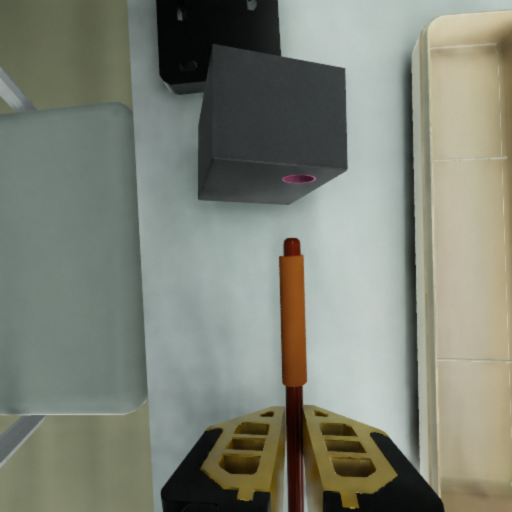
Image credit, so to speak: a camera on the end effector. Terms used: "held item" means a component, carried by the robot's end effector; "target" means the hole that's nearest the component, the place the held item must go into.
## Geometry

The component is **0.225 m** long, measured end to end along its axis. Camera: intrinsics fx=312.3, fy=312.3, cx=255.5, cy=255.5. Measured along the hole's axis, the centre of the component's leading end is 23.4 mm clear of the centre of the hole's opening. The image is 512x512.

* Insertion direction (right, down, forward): [-0.01, -1.00, 0.06]
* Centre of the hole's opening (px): (298, 179)
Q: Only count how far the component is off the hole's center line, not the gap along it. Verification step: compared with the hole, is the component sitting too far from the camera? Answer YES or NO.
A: YES
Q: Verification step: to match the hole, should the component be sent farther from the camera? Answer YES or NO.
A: NO
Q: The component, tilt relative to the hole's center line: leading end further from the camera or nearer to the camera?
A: Nearer
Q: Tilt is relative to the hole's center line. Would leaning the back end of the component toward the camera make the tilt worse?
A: No
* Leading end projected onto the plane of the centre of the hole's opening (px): (290, 182)
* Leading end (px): (291, 237)
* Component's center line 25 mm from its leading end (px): (292, 298)
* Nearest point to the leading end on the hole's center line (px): (299, 236)
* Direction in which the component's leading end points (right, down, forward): [-0.02, -1.00, 0.00]
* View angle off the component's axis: 86.8 deg
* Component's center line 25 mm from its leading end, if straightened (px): (292, 298)
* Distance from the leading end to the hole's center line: 5 mm
